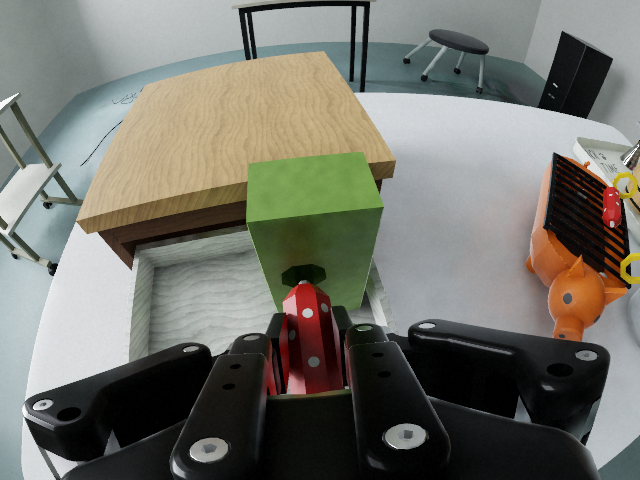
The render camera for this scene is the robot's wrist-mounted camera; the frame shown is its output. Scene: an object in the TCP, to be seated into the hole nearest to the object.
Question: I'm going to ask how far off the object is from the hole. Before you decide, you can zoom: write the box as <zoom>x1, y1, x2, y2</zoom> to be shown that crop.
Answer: <zoom>210, 230, 420, 440</zoom>
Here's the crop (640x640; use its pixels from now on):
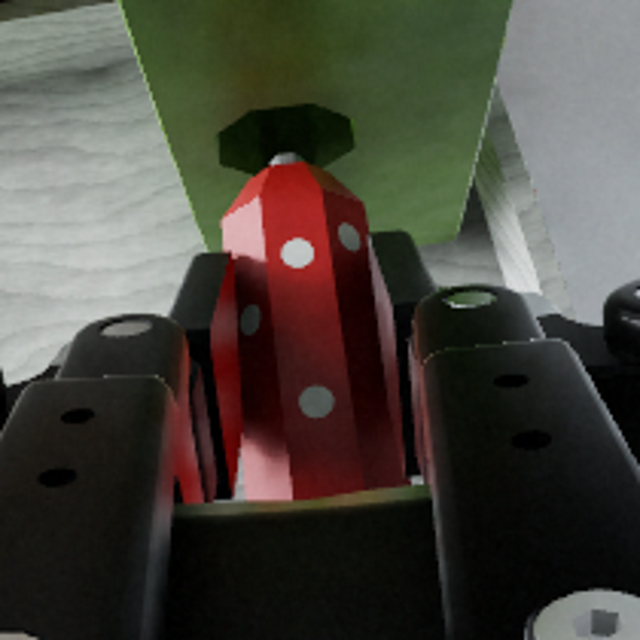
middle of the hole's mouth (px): [285, 143]
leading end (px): [286, 160]
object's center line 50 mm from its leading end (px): [324, 461]
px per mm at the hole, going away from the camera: 3.0
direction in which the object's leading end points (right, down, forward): [-0.13, -0.77, 0.62]
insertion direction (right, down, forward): [-0.13, -0.80, 0.58]
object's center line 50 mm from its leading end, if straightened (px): [326, 464]
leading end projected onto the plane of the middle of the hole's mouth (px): [285, 153]
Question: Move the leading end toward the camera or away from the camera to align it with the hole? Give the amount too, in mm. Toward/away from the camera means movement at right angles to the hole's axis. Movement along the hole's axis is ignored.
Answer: toward, 3.3 mm
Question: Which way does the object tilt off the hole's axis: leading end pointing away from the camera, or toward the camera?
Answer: away
